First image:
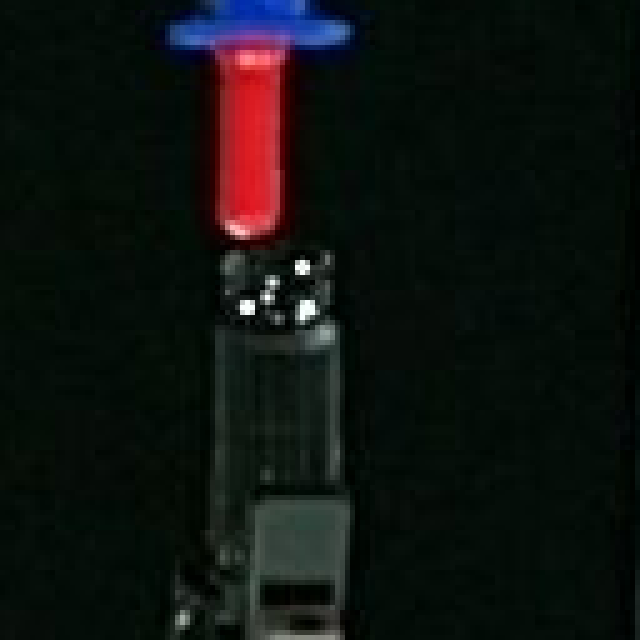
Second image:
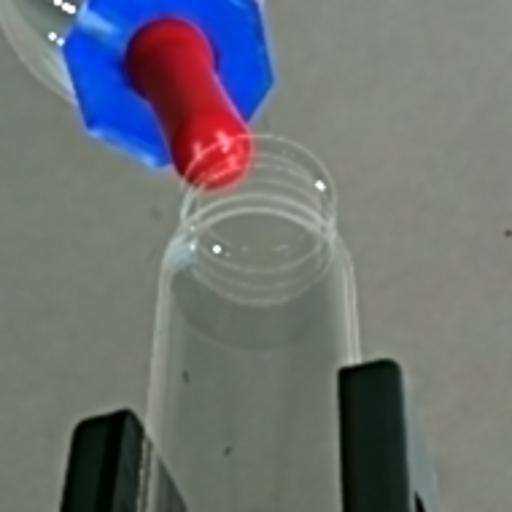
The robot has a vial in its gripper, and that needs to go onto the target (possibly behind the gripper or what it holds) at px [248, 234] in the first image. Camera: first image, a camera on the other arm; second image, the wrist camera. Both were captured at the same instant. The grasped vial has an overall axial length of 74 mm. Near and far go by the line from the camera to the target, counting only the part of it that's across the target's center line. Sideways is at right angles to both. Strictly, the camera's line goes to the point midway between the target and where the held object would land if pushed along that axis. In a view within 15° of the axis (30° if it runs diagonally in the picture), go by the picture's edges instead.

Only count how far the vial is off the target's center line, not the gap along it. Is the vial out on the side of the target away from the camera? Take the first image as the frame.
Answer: No
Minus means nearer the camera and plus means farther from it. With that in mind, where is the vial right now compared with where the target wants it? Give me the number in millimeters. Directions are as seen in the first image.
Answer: -2.2 mm
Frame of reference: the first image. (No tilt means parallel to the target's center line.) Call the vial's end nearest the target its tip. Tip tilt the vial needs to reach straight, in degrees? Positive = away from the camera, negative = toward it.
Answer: +17°
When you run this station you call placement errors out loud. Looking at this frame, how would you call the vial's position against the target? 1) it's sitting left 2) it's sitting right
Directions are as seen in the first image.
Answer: 2
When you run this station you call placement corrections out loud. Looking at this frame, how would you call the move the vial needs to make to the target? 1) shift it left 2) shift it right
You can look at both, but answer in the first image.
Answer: 1
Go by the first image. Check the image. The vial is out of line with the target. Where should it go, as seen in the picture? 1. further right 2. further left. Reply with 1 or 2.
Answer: 2
